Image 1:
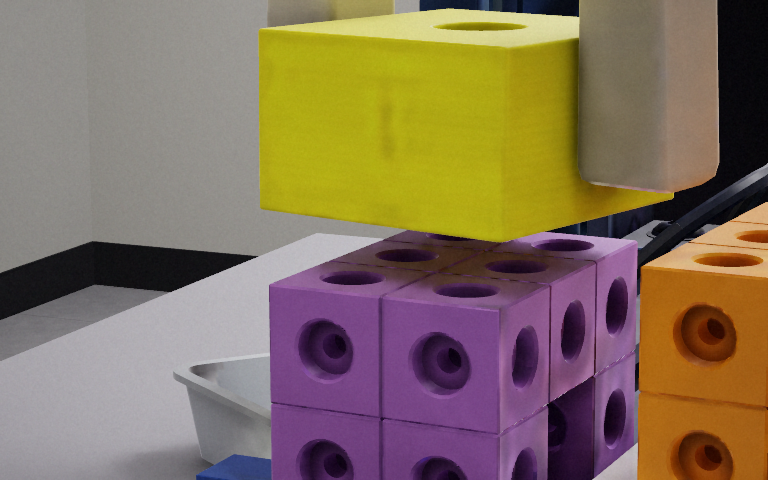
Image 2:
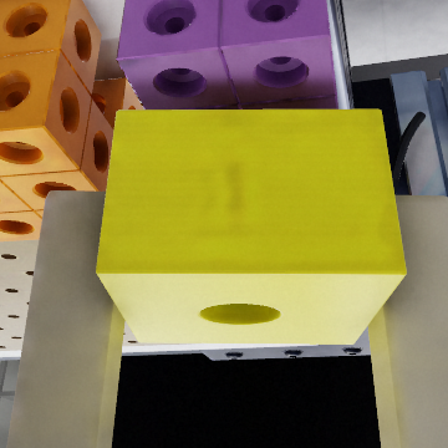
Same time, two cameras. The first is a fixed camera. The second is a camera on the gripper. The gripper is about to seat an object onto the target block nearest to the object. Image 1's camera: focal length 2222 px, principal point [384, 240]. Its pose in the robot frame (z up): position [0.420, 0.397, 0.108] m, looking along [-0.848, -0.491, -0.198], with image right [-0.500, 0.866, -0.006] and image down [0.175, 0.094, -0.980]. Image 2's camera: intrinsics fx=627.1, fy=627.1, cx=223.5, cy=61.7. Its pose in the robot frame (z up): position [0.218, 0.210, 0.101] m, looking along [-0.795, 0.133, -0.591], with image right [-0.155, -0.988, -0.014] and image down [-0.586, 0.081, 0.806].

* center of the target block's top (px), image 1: [461, 260]
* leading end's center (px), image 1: [470, 204]
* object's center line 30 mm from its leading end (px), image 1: [471, 25]
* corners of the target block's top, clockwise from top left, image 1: [265, 283], [428, 220], [640, 239], [501, 309]
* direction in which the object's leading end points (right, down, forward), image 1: [0.00, 0.98, 0.18]
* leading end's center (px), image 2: [246, 170]
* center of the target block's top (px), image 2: [247, 127]
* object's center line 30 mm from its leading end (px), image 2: [248, 315]
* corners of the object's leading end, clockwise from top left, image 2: [115, 108], [382, 108], [343, 216], [148, 215]
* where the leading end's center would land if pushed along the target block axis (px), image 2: [246, 133]
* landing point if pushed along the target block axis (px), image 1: [469, 258]
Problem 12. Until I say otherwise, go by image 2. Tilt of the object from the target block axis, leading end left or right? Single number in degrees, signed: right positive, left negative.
0
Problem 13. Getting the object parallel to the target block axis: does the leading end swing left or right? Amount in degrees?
0 deg
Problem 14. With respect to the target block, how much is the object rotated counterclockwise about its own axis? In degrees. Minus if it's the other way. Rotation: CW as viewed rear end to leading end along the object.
-11
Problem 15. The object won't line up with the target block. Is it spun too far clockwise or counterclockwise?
It's spun 11° too far clockwise.
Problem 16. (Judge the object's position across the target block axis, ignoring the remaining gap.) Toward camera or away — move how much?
2 mm toward the camera.
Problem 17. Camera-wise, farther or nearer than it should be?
Farther
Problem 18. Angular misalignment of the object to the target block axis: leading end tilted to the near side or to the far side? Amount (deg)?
near side, 1 deg
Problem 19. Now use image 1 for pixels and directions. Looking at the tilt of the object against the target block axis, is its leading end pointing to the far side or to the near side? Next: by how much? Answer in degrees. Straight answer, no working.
near side, 1 deg
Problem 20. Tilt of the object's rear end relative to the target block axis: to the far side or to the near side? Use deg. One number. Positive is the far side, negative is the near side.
+1
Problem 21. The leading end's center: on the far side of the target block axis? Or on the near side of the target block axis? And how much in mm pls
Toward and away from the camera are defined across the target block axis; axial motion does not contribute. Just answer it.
far side, 2 mm
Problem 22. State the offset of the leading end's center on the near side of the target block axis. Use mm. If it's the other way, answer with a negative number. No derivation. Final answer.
-2
